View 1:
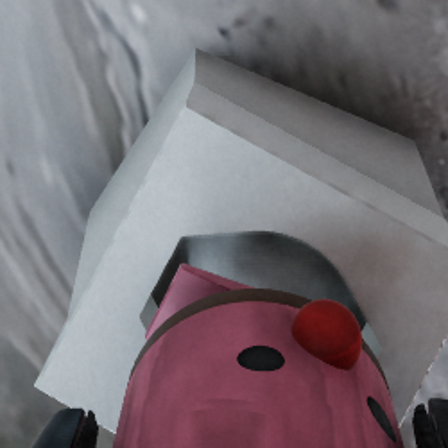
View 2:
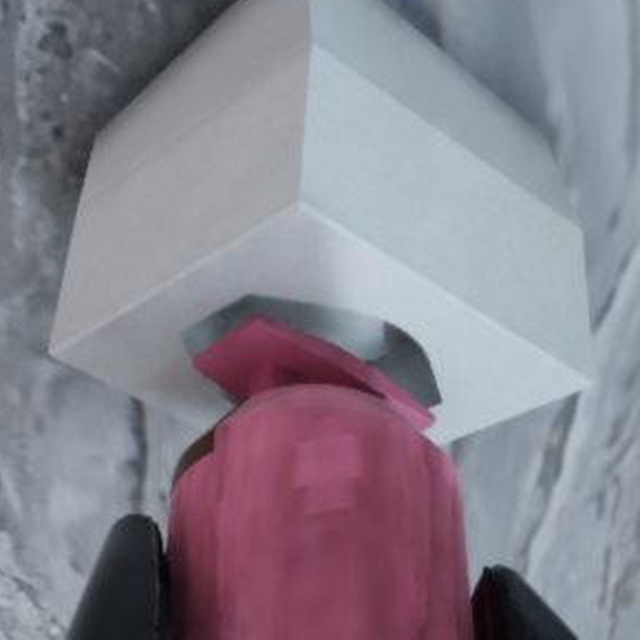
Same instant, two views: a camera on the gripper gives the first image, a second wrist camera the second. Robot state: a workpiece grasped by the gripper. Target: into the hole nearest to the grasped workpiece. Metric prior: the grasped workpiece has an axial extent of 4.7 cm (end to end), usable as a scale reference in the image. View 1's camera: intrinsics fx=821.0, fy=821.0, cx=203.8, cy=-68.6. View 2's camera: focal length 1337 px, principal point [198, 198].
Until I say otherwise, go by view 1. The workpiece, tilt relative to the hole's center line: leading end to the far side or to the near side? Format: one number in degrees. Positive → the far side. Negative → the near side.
-8
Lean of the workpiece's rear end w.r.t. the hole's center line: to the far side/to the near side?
far side
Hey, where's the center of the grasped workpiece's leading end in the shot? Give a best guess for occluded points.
[256, 339]
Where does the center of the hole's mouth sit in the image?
[259, 332]
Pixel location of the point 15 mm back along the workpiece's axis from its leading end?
[257, 409]
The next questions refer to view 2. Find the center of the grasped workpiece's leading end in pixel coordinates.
[315, 379]
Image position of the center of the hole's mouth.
[312, 368]
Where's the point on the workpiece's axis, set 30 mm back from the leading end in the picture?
[314, 603]
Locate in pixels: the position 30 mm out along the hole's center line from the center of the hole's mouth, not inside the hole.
[297, 603]
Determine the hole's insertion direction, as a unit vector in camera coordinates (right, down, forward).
[0.11, -0.79, 0.61]
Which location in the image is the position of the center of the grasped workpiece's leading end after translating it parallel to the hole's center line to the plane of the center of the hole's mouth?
[316, 368]
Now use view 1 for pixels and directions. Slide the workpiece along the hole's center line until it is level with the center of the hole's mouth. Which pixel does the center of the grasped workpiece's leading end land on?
[256, 334]
